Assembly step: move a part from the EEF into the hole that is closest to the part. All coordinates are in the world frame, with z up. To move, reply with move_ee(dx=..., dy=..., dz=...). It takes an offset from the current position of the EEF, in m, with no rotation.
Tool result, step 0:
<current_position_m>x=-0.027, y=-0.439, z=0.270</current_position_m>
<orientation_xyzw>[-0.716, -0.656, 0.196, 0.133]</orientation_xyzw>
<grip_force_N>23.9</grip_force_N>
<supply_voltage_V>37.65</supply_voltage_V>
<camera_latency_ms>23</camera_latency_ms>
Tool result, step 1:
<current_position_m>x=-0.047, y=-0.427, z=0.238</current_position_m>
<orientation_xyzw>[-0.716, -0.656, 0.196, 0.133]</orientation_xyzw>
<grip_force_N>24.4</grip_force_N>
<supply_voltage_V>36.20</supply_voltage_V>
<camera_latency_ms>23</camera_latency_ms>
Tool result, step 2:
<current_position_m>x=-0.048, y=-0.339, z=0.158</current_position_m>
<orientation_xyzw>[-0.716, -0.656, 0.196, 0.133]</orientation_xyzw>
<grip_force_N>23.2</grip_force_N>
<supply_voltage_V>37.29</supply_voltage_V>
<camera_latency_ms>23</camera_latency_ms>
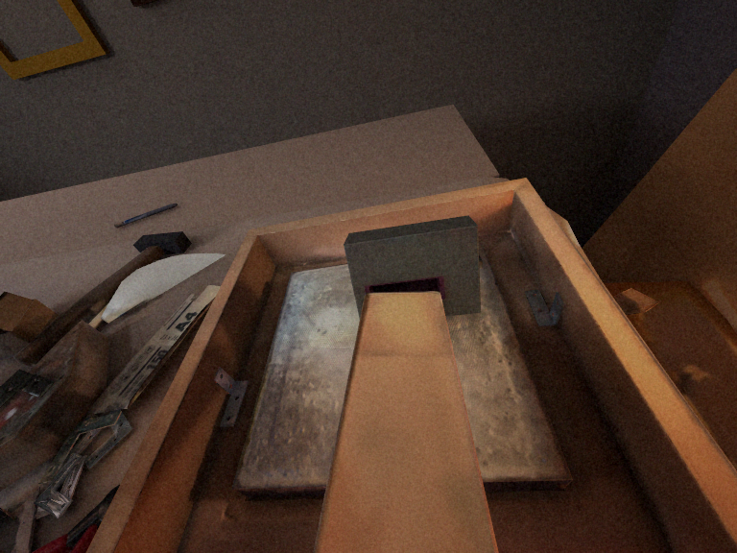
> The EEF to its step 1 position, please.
move_ee(dx=0.001, dy=-0.088, dz=0.080)
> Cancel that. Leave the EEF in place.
move_ee(dx=0.000, dy=0.000, dz=0.000)
